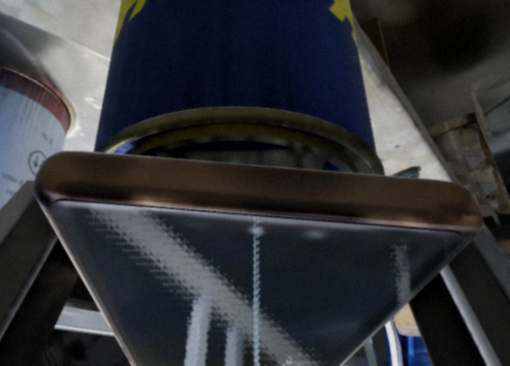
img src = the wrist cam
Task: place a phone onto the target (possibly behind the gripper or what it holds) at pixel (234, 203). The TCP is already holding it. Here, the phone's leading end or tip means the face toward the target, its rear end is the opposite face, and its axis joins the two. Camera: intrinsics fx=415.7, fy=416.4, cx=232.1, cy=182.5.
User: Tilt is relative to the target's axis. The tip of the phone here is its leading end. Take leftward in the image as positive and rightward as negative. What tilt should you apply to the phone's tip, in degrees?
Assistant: 3°
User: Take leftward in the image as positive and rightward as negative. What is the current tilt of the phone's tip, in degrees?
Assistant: -3°
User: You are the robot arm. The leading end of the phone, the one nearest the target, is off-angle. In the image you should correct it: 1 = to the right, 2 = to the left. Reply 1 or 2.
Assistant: 2
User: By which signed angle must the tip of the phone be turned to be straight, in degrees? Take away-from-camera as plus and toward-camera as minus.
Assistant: -10°
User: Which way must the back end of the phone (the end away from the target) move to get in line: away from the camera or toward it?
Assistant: Away from the camera
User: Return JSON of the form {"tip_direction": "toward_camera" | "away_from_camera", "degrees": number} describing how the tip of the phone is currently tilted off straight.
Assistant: {"tip_direction": "away_from_camera", "degrees": 10}
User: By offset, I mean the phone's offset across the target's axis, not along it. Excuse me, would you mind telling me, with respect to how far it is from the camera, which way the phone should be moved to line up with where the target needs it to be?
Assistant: Farther from the camera
